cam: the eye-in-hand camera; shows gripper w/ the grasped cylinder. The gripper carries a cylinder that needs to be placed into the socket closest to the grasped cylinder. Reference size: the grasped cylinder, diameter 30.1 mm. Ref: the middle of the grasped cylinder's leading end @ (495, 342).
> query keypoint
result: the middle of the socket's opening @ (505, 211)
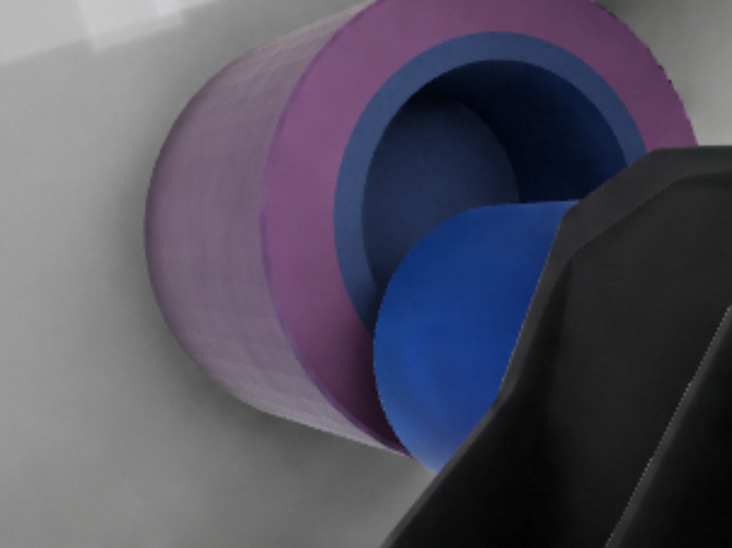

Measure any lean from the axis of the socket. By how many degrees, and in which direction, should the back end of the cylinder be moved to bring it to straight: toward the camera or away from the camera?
4°, toward the camera
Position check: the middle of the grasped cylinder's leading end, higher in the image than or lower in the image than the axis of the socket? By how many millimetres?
lower, 14.6 mm
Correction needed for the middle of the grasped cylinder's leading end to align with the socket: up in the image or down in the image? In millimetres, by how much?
up, 14.6 mm
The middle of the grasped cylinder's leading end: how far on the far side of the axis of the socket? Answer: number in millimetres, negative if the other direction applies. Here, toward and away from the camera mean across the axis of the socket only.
-3.9
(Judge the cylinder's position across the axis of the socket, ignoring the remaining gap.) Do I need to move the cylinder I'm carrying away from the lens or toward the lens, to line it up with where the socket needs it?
I need to move it away from the lens.
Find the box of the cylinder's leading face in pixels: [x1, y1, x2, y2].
[371, 205, 606, 485]
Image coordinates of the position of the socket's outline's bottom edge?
(497, 370)
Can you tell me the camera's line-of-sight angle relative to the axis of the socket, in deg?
26°
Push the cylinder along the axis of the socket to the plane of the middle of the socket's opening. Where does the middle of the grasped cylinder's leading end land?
(468, 339)
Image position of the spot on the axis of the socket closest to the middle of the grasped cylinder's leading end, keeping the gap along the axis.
(532, 210)
